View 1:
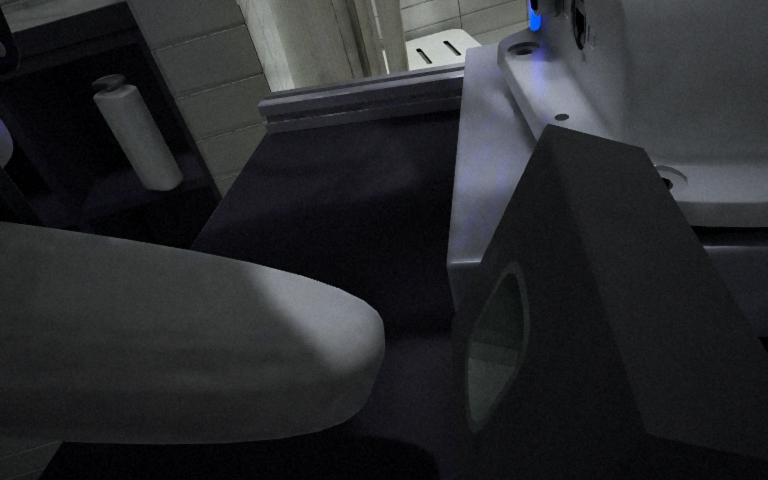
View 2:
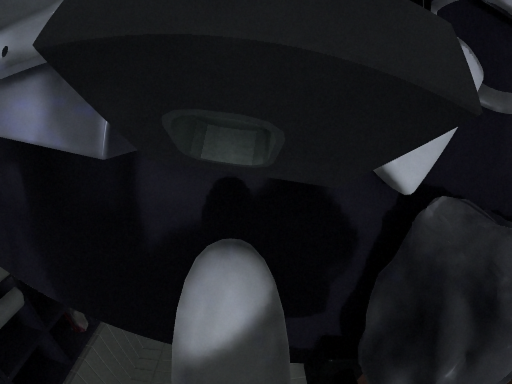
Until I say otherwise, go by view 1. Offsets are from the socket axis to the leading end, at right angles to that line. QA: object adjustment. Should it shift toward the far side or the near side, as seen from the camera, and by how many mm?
Near side, 2.7 mm

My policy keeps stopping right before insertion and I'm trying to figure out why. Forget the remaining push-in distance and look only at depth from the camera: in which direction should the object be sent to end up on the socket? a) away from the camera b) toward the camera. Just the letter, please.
b

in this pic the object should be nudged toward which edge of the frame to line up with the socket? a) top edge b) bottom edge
a

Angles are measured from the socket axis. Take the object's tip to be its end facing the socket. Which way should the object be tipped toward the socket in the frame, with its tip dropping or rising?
dropping

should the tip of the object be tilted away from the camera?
no

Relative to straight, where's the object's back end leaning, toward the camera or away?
It's leaning toward the camera.

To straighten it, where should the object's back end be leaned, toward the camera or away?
It should be leaned away from the camera.
